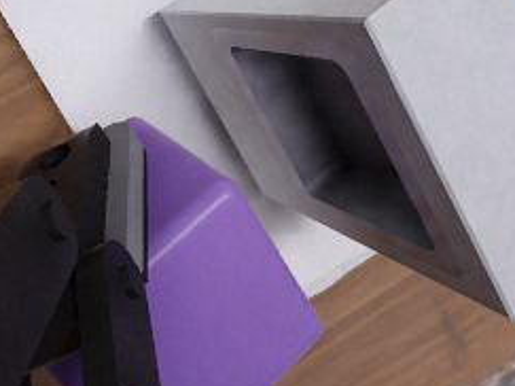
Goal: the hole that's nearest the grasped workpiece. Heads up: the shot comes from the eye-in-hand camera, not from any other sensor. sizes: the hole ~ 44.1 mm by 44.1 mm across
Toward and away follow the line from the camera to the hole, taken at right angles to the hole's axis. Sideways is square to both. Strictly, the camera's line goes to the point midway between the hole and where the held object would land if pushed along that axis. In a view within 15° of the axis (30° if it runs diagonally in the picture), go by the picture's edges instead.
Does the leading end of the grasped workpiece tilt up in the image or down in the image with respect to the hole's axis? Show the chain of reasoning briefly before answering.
Leading end at [226, 212]
30 mm back along its center line: [110, 316]
If it were straight, that would be at [104, 308]
The difference has a component of 9.8 px down in the image
At about 5.48 px/mm, that's 9.8 / 5.48 = 1.8 mm
Its back end leans asin(1.8 / 30) = 3° that way, so its leading end points up in the image
Final answer: up
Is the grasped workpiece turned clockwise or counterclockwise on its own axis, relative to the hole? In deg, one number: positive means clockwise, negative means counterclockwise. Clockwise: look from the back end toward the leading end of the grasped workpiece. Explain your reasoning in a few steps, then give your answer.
Across its leading end, its midline runs from [180, 139] to [268, 277]
Matched to the hole, that would run from [172, 134] to [277, 284]
So it's rolled about 10° clockwise
Final answer: +10
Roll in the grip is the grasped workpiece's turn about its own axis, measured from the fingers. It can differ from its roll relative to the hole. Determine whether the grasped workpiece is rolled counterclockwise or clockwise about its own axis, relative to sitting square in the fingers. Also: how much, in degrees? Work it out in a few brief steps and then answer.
Across its leading end, its midline runs from [180, 139] to [268, 277]
Square in the fingers, that would run from [179, 138] to [269, 277]
So it's rolled about 1° clockwise
Final answer: clockwise, 1 deg
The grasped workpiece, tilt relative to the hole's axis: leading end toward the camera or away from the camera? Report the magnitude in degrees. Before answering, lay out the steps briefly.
If it were straight, the grasped workpiece would be seen about 77° from end-on
It's seen about 80° from end-on
Its back end leans 80 - 77 = 3° away from the camera, so its leading end points toward the camera
Final answer: toward, 3 deg
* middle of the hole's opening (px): [322, 139]
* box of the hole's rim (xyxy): [226, 45, 439, 255]
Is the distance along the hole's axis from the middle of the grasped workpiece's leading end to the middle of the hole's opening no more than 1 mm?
no
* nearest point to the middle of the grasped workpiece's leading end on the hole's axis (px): [228, 214]
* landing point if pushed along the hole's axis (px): [320, 137]
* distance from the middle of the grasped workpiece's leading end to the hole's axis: 0.6 mm
